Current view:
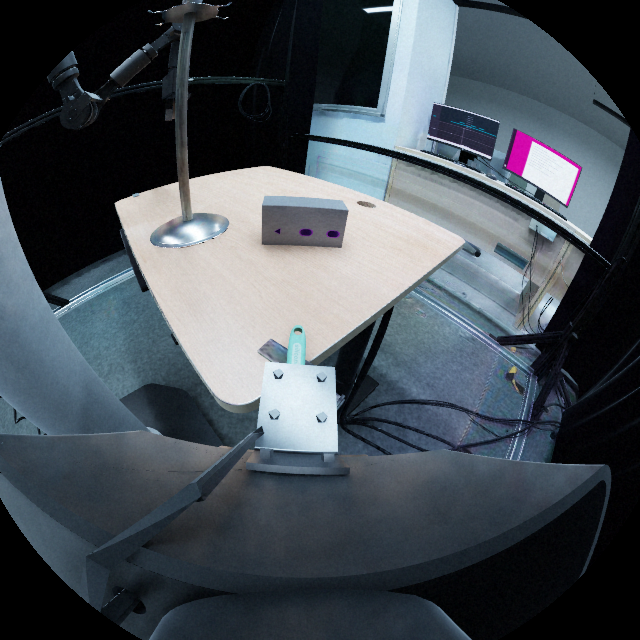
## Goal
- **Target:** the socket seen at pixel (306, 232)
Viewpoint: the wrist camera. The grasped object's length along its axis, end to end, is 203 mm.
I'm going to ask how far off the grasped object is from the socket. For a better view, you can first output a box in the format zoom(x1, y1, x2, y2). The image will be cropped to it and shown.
zoom(210, 220, 390, 400)
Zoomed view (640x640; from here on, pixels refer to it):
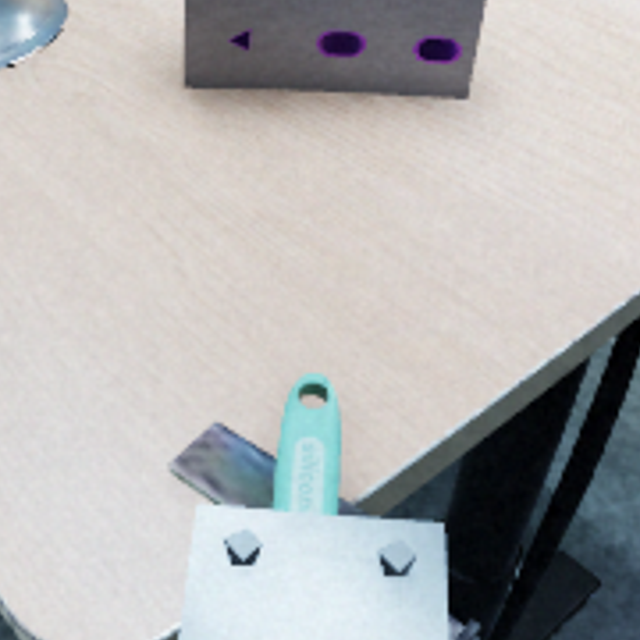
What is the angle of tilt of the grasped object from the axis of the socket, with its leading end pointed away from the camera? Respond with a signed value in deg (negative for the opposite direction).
-8
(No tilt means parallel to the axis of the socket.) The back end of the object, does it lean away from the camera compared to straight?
Yes
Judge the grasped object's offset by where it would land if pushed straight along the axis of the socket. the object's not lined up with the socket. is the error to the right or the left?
to the left
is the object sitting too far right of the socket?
no
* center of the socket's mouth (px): (341,44)
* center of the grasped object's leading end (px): (314,375)
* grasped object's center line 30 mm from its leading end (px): (307,481)
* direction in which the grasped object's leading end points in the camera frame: [0.01, -0.79, 0.61]
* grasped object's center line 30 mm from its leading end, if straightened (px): (322,470)
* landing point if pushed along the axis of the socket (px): (293,54)
